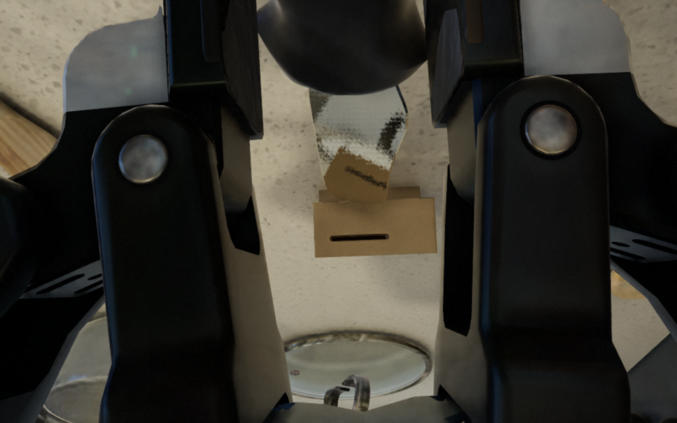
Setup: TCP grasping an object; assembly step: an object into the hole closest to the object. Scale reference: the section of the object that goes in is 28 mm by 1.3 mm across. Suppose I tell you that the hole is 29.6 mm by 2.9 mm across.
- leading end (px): (356, 201)
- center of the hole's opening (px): (359, 237)
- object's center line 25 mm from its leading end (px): (355, 189)
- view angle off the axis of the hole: 2°
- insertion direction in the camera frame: [0.03, 0.08, 1.00]
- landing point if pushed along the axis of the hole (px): (356, 202)
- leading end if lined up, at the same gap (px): (359, 236)
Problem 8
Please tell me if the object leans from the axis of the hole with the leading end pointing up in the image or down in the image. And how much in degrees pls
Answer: 7° down
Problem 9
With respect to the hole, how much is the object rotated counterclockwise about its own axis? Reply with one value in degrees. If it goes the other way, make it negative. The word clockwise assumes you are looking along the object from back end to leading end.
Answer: -14
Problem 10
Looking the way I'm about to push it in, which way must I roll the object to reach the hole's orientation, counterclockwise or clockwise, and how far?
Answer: Counterclockwise, 14°.
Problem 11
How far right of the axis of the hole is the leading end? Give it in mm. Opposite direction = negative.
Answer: -1.6
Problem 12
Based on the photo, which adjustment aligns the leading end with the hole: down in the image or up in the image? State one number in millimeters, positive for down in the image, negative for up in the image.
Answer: 17.1
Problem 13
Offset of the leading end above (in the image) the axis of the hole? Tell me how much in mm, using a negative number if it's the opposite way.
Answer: 17.1
